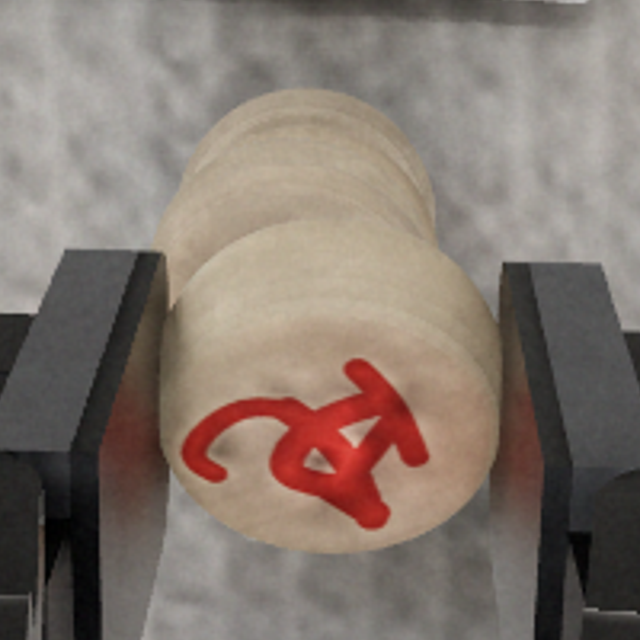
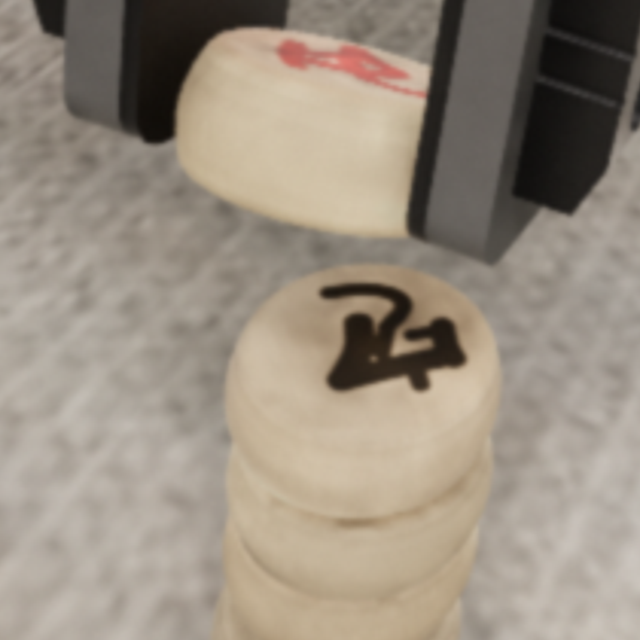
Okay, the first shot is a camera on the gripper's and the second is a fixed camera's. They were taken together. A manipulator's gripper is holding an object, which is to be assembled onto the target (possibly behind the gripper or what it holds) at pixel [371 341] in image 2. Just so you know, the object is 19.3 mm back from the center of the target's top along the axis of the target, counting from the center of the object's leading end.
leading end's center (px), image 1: (333, 338)
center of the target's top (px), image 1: (287, 329)
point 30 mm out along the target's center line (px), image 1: (263, 446)
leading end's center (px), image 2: (317, 191)
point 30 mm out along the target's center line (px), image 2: (403, 76)
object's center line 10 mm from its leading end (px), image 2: (350, 79)
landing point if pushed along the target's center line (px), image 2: (302, 358)
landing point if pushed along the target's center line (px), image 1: (341, 273)
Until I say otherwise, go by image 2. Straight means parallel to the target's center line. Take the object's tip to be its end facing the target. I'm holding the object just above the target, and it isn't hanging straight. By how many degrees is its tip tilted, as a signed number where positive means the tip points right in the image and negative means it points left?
-9.7°
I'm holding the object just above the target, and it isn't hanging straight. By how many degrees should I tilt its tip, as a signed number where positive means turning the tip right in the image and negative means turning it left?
9.7°
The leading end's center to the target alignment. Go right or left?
right
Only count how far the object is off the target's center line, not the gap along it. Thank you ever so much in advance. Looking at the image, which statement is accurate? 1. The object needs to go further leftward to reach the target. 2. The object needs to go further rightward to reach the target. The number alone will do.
2
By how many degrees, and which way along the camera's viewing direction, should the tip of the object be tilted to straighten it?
22.8° away from the camera
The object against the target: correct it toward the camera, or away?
away
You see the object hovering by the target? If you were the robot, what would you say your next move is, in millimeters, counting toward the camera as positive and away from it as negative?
-3 mm
